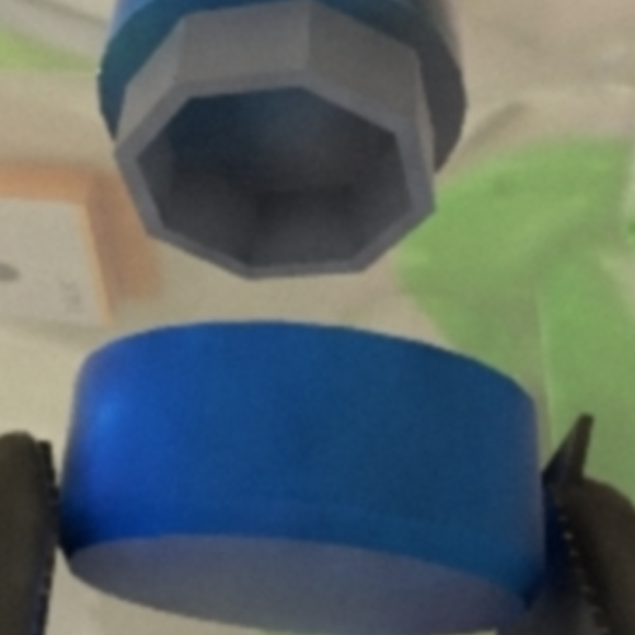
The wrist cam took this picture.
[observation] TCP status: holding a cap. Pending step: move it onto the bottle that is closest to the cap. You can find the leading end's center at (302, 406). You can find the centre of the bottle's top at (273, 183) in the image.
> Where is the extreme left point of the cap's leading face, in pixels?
(76, 385)
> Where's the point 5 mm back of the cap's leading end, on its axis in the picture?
(297, 497)
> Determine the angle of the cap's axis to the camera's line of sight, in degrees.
72°
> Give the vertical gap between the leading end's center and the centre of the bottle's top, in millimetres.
14 mm
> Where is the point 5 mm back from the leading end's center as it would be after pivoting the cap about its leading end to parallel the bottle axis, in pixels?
(298, 489)
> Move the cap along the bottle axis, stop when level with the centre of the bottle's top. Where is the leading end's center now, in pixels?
(311, 211)
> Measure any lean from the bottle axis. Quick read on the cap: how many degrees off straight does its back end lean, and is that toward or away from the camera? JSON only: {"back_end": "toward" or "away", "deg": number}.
{"back_end": "away", "deg": 14}
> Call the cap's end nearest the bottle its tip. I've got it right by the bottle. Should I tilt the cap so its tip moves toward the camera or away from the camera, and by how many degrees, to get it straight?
Tip away from the camera, 14°
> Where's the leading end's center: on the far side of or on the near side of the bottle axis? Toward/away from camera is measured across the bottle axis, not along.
Far side
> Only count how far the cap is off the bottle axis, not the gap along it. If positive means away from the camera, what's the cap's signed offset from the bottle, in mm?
+2 mm
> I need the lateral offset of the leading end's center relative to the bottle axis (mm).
4 mm
